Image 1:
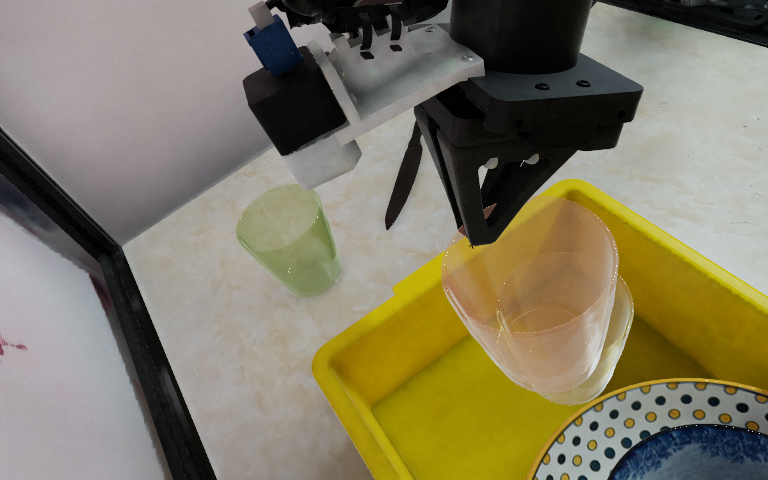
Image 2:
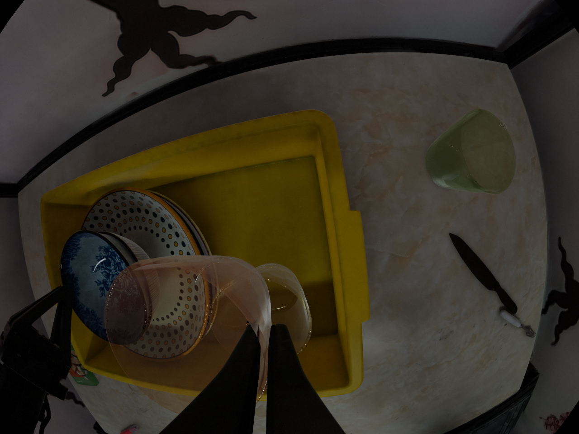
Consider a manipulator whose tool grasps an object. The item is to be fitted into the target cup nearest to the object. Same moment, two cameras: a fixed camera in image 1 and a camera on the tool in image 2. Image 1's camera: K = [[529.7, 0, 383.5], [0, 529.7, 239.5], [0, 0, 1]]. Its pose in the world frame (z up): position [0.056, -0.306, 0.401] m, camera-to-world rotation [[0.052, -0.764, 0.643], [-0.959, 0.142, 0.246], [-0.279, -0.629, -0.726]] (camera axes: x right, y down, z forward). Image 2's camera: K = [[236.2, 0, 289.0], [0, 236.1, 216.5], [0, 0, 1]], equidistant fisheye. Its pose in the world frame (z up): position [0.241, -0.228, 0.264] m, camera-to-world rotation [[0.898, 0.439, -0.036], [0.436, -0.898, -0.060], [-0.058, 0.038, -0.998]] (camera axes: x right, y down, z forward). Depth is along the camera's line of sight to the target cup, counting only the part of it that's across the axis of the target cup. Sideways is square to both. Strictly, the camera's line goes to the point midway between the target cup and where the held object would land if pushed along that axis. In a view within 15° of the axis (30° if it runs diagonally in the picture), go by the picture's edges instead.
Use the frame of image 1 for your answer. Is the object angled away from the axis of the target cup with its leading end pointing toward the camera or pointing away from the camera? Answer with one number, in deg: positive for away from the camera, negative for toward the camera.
1
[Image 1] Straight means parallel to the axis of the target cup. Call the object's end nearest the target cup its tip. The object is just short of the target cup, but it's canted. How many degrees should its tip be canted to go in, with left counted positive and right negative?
+3°
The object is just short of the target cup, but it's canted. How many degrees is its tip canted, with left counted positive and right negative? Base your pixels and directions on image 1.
-3°
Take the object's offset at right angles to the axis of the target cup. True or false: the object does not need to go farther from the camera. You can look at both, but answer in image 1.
False
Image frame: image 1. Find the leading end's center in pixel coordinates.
x=546, y=345
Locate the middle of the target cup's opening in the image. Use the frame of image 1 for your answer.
x=562, y=303
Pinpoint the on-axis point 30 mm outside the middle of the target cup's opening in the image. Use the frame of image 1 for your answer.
x=560, y=276
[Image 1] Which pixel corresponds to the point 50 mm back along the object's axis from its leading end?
x=535, y=302
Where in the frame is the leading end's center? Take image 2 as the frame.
x=229, y=295
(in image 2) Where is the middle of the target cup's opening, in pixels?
x=258, y=325
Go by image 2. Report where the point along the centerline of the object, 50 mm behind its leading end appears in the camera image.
x=205, y=320
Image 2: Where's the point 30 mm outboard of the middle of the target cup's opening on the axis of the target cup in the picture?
x=251, y=345
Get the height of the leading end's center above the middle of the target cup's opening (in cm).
0.24 cm
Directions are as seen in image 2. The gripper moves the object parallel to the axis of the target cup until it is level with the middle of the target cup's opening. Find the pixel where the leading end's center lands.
x=230, y=294
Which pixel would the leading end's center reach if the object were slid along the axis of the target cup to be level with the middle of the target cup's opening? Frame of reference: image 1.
x=546, y=347
